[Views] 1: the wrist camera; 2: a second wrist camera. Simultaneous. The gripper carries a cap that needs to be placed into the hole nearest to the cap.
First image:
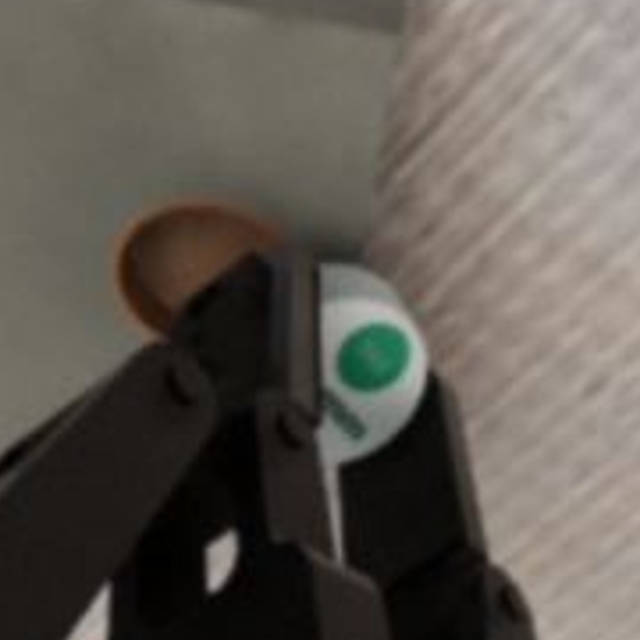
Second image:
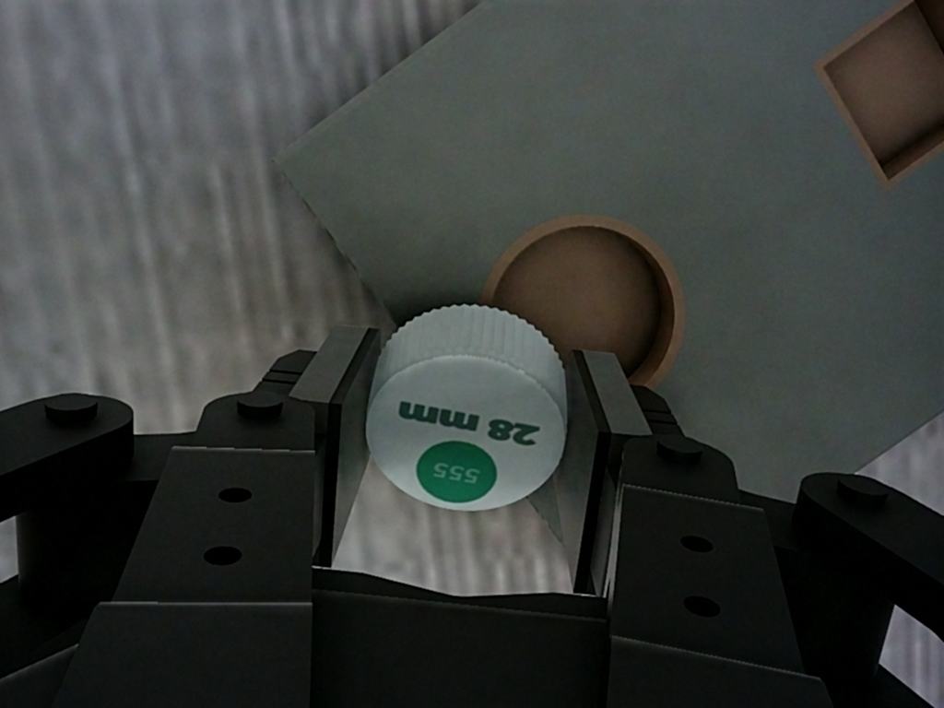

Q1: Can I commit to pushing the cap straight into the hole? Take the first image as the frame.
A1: Not yet. Tilt the cap's rear end 17.1° left and 14.6° away from the camera, pivoting on its leading end. Shift the cap 21.7 mm left and 1.9 mm towards the camera. Then slide it straight in.
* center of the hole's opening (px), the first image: (208, 281)
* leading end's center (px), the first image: (320, 344)
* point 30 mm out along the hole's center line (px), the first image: (163, 406)
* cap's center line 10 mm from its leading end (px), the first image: (334, 376)
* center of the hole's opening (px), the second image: (582, 320)
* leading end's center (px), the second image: (469, 387)
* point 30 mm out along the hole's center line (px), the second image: (629, 358)
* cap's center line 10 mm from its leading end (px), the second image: (466, 424)
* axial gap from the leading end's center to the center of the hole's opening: 6.9 mm
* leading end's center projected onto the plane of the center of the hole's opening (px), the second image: (466, 377)
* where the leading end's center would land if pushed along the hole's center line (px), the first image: (325, 318)
